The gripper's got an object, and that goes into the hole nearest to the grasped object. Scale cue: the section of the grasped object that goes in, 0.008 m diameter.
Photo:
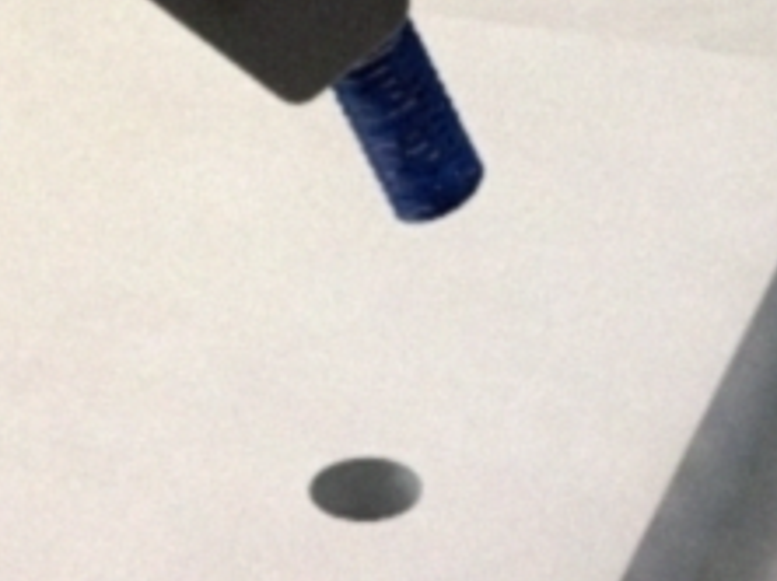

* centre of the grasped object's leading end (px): [440, 192]
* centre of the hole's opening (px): [366, 488]
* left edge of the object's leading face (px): [392, 210]
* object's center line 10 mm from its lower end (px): [390, 92]
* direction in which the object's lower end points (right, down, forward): [0.40, 0.78, 0.48]
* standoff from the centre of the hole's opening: 28.2 mm
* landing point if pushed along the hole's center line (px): [447, 490]
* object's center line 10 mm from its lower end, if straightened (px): [437, 83]

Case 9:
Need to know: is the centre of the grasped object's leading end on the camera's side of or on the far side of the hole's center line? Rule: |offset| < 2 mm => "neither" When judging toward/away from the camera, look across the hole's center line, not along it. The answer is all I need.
neither

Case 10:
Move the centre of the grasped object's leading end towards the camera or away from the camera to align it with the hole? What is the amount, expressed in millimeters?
0.6 mm away

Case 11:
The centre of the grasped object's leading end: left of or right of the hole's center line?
right

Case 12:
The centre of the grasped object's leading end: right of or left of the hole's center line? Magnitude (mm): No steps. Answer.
6.6 mm right
